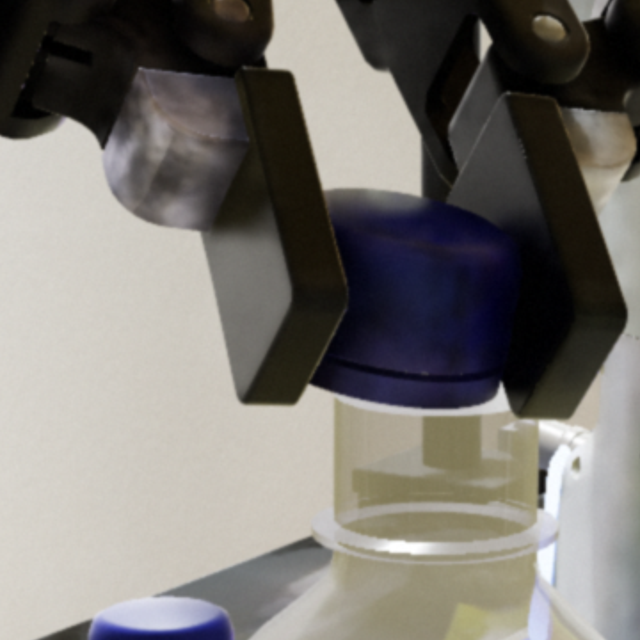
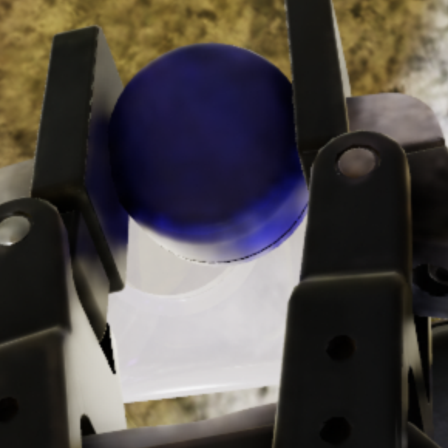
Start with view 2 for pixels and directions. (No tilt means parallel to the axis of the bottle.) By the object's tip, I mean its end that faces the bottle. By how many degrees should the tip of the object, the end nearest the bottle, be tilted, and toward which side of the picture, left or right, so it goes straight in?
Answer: 9° to the left
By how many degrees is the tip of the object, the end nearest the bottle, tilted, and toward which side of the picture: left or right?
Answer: 9° to the right
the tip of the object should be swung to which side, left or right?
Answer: left
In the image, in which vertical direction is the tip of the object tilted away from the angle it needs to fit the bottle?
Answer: Down
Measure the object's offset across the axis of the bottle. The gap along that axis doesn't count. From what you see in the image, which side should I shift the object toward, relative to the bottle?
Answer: The left
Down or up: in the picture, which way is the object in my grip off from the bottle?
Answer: up
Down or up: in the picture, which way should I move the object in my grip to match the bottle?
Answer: down
